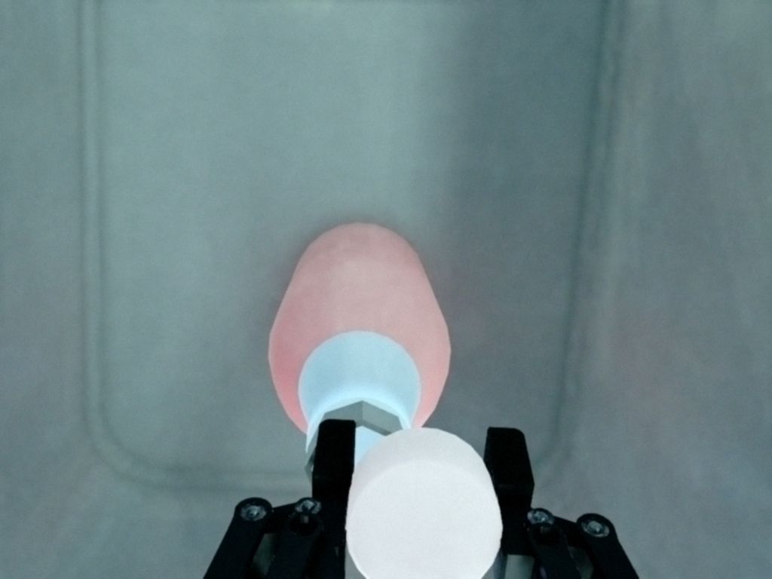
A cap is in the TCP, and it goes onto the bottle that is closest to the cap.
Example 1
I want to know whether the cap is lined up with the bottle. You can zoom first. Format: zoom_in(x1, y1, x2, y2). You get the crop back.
zoom_in(170, 189, 560, 579)
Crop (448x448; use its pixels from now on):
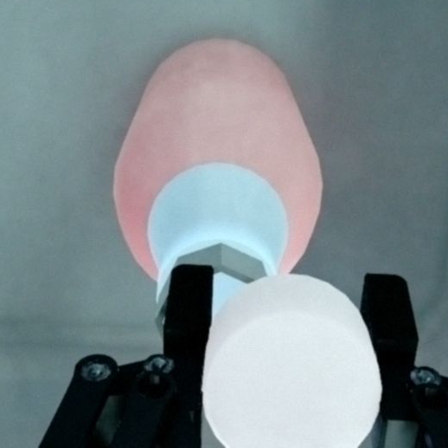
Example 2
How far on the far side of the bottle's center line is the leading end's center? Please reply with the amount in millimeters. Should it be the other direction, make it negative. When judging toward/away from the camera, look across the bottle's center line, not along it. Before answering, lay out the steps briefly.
Leading end at x=287, y=352, bottle at x=217, y=324
Gap along the axis ≈ 15.0 mm
Pushed straight on, it lands at x=282, y=317
Its miss has a component of 1.7 px to the near side
Scale that way ≈ 4.73 px/mm
Offset = 1.7 / 4.73 = 0.4 mm
=> -0.4
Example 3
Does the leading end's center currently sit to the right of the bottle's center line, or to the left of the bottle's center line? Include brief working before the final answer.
Leading end at x=287, y=352, bottle at x=217, y=324
Gap along the axis ≈ 15.0 mm
Pushed straight on, it lands at x=282, y=317
Its miss has a component of 65.3 px right
Scale that way ≈ 5.07 px/mm
Offset = 65.3 / 5.07 = 12.9 mm
=> right
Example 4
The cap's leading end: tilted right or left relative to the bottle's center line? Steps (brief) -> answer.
Leading end at x=287, y=352
10 mm back along its center line: x=290, y=377
If it were straight, that would be at x=292, y=378
The difference has a component of 1.8 px left
At about 5.84 px/mm, that's 1.8 / 5.84 = 0.3 mm
Its back end leans asin(0.3 / 10) = 2° that way, so its leading end points right
=> right
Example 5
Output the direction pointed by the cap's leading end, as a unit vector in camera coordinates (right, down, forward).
[0.00, -0.19, 0.98]
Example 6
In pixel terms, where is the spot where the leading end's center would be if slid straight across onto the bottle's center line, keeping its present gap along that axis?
x=217, y=359
